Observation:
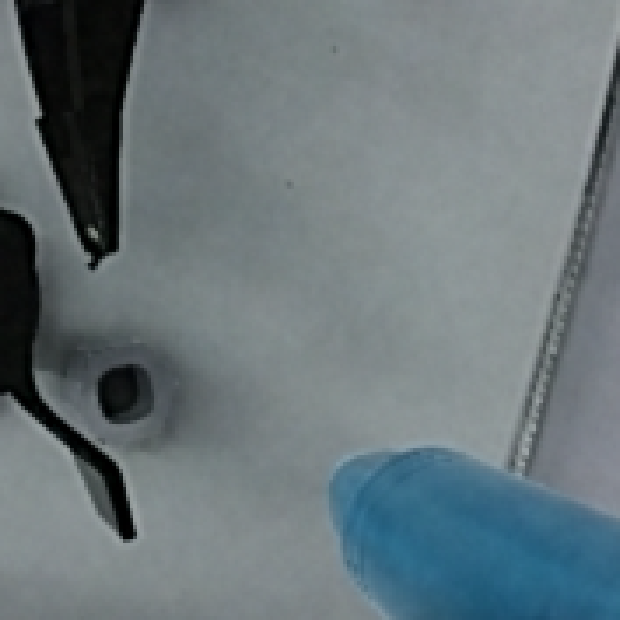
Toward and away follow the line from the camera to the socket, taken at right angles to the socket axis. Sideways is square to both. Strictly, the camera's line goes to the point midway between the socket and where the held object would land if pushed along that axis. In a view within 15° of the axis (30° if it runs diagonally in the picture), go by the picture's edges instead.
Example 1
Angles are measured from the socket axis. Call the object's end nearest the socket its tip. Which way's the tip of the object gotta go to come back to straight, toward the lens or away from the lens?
Toward
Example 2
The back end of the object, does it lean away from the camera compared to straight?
No
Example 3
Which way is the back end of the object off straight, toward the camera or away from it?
Toward the camera, by 8°.
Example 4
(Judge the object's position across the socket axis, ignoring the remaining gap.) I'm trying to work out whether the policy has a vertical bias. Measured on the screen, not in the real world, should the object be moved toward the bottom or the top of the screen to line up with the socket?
Bottom
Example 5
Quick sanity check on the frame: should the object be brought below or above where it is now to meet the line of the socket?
Below
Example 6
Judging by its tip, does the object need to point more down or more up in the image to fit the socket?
down
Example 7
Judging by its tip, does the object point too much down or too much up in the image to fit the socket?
up
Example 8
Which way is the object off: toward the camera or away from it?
Toward the camera, 12.6 mm.
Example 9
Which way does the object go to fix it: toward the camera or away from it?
Away from the camera, 12.6 mm.
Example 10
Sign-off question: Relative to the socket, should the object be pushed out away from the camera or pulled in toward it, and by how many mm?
Out away from the camera, 12.6 mm
